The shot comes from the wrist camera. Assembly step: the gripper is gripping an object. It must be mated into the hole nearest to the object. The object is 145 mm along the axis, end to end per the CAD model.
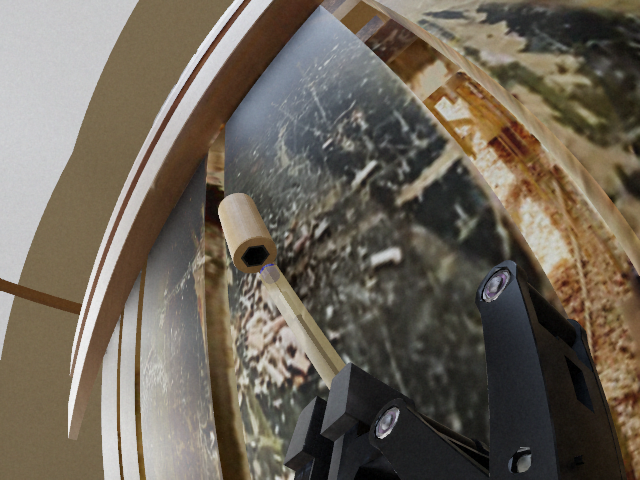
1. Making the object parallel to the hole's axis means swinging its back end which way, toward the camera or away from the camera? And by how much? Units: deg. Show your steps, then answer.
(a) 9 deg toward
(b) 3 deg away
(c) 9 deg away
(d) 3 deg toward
If it were straight, the object would be seen about 45° from end-on
It's seen about 48° from end-on
Its back end leans 48 - 45 = 3° away from the camera, so its leading end points toward the camera
Final answer: d
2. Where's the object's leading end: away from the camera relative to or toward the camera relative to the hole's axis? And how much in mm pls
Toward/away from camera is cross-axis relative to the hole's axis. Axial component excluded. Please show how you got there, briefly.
Leading end at (267, 269), hole at (255, 256)
Gap along the axis ≈ 15.5 mm
Pushed straight in, it lands at (255, 242)
Its miss has a component of 12.5 px toward the camera
Scale that way ≈ 2.05 px/mm
Offset = 12.5 / 2.05 = 6.1 mm
Final answer: 6.1 mm toward
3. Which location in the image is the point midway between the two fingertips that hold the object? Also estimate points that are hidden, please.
(354, 403)
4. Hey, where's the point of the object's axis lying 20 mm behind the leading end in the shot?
(294, 312)
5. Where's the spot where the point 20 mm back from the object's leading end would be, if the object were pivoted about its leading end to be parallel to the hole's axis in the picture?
(287, 314)
